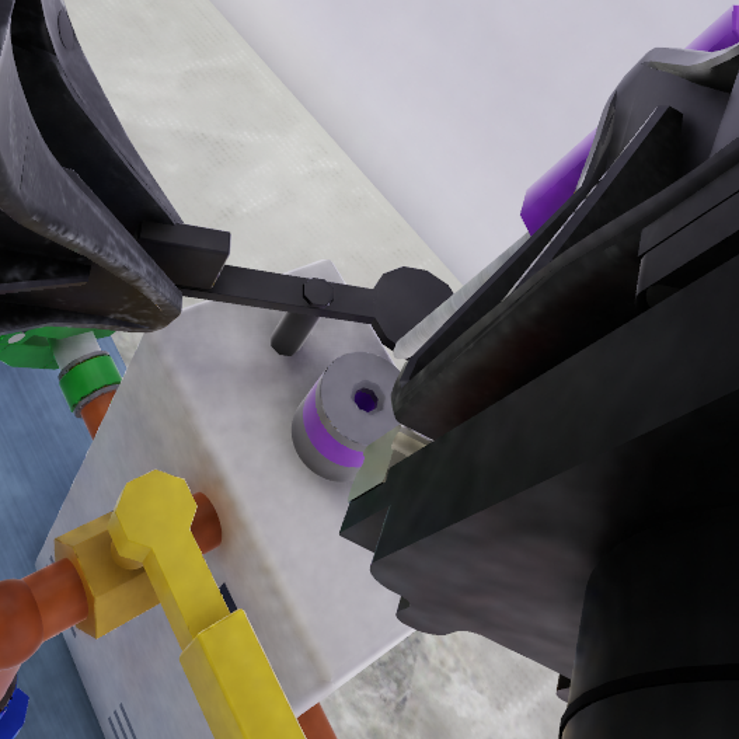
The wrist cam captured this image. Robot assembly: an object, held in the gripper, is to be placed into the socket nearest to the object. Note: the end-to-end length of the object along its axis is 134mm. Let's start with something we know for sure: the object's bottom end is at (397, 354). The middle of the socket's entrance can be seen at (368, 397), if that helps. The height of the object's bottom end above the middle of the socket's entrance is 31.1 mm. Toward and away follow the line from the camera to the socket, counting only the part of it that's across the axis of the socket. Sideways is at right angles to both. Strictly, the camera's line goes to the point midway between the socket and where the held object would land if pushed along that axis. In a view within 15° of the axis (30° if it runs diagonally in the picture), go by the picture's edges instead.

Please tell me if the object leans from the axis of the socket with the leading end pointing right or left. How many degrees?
Left, 7°
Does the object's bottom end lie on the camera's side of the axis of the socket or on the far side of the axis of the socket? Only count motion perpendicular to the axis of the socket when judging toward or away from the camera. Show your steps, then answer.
Leading end at (397, 354), socket at (368, 397)
Gap along the axis ≈ 31.1 mm
Pushed straight in, it lands at (352, 409)
Its miss has a component of 19.3 px towards the camera
Scale that way ≈ 3.16 px/mm
Offset = 19.3 / 3.16 = 6.1 mm
Answer: Camera's side
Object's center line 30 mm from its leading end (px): (456, 305)
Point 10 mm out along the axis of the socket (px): (382, 380)
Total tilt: 7°
